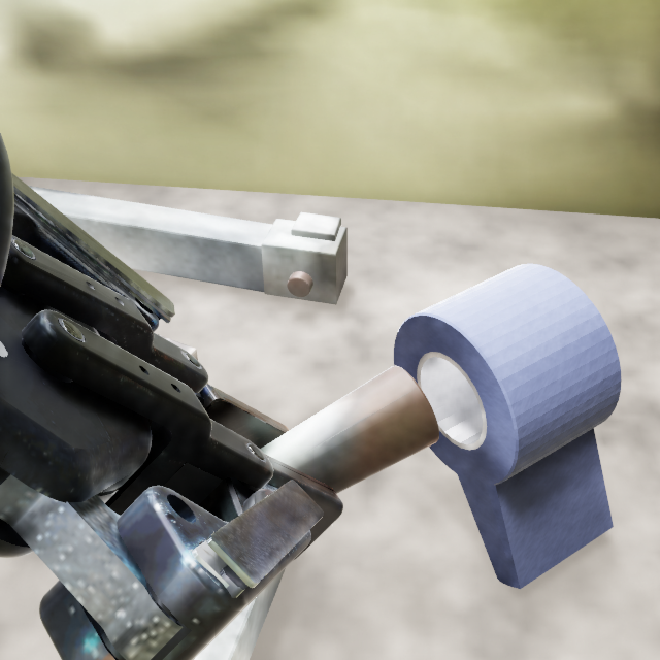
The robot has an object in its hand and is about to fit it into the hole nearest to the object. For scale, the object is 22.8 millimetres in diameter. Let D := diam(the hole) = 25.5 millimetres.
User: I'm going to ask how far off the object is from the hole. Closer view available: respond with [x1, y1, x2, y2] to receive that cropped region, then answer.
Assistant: [230, 270, 510, 550]
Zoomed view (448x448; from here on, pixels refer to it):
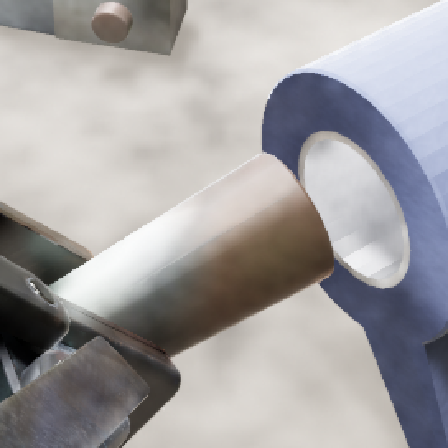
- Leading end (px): (296, 213)
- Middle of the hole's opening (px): (352, 209)
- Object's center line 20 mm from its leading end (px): (193, 273)
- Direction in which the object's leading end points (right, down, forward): [0.85, -0.46, 0.25]
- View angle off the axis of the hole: 59.7°
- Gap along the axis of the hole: 10.9 mm
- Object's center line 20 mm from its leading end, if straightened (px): (198, 265)
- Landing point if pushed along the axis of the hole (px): (347, 186)

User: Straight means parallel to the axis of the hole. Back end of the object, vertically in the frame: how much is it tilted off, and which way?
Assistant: 2.0°, down

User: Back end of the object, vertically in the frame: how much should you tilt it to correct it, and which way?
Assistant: 2.0°, up

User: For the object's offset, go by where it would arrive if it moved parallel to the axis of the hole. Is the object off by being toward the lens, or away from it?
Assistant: Toward the lens, 2.2 mm.

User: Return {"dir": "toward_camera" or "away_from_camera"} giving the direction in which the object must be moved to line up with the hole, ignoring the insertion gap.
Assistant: {"dir": "away_from_camera"}

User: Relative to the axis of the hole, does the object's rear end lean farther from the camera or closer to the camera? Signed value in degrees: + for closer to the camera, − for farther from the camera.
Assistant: -11.5

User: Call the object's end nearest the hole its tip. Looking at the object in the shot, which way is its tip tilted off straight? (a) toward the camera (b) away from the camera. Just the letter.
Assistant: a
